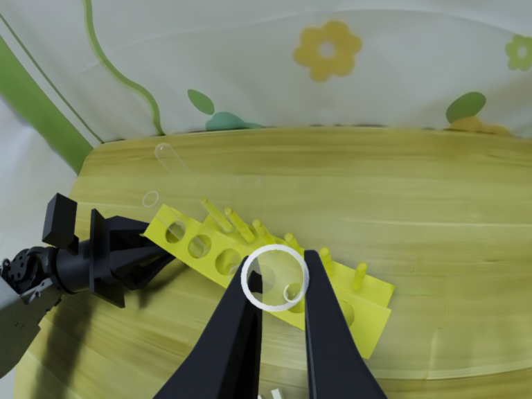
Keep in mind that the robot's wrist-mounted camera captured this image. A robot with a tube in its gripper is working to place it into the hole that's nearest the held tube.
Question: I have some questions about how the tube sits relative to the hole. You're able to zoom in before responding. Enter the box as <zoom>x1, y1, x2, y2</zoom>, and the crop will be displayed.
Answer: <zoom>250, 240, 350, 340</zoom>
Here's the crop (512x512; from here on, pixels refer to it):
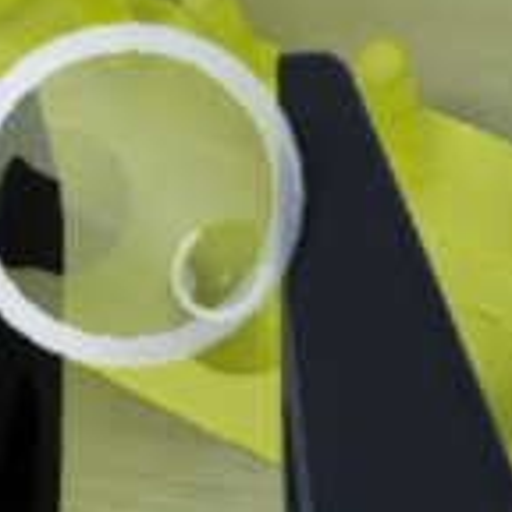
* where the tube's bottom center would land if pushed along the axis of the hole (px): (234, 282)
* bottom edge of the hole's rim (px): (248, 375)
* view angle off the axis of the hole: 13.0°
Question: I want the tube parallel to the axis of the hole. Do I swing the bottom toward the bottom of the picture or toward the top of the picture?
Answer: down
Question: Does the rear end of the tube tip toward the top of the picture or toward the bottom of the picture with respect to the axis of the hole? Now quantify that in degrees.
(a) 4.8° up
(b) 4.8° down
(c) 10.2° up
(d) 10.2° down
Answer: d
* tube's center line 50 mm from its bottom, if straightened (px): (147, 176)
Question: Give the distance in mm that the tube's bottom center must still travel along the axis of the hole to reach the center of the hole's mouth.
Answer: Unclear from nearly end-on: about 0 to 15 mm. A side view would settle it.
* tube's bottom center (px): (223, 269)
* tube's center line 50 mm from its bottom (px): (209, 258)
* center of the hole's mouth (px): (246, 296)
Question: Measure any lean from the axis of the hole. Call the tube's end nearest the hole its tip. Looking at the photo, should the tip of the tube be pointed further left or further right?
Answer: It should be pointed further right.
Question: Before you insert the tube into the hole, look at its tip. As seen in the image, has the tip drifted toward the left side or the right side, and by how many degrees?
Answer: The left side, 6.7 degrees
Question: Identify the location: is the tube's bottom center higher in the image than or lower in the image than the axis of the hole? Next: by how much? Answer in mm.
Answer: higher, 2.1 mm
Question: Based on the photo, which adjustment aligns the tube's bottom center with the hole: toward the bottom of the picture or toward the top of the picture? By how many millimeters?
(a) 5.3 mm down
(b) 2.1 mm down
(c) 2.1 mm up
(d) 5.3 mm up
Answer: b
